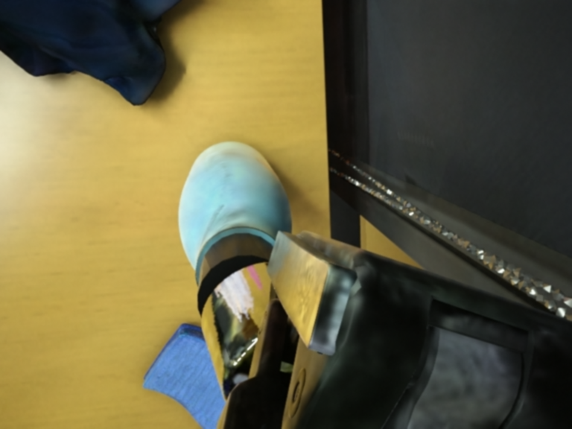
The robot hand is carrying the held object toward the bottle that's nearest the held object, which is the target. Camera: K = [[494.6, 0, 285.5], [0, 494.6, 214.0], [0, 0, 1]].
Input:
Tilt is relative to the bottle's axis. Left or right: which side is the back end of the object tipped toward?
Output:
Right

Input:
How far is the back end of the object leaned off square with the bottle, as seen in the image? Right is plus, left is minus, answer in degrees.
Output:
11°

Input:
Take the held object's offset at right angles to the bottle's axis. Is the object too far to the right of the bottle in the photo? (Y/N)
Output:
Y

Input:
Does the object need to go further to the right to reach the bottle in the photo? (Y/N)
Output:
N

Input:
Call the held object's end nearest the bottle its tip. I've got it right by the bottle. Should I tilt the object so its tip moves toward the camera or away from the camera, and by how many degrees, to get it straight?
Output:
Tip away from the camera, 18°

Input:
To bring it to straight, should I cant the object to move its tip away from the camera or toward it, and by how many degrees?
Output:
Tip away from the camera, 18°

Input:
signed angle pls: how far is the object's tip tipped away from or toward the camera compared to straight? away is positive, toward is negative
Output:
-18°

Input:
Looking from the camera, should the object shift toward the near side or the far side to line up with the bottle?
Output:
Far side

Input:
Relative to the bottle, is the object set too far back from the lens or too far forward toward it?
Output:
Too far forward toward the lens, 0.7 mm.

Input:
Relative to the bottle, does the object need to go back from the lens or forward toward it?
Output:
Back from the lens, 0.7 mm.
